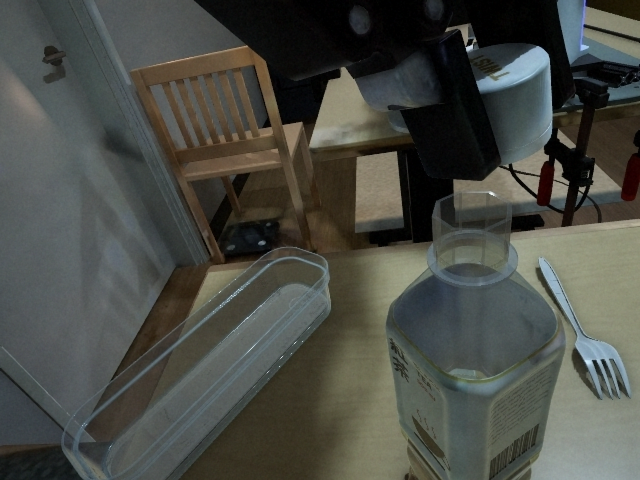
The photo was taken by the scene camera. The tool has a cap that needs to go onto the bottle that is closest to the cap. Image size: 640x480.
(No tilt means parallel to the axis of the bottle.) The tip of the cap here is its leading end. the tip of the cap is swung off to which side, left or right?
right
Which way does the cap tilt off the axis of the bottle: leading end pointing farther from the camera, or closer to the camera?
farther
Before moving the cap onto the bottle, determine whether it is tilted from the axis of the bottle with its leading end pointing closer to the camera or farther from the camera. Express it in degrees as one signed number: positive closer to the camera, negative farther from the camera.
-8
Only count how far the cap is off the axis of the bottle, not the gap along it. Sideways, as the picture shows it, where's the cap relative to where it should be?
Too far right
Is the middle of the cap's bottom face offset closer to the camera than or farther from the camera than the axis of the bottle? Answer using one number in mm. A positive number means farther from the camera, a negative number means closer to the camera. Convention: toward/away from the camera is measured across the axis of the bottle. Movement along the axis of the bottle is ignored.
2.3
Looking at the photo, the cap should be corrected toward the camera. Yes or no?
Yes
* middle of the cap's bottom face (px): (492, 135)
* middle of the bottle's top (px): (471, 209)
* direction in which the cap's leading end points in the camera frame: [0.33, 0.71, 0.63]
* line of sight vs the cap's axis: 58 deg
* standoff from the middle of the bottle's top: 24.9 mm
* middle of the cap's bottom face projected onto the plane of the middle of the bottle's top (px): (489, 205)
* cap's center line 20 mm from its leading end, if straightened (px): (496, 67)
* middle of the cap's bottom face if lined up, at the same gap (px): (472, 140)
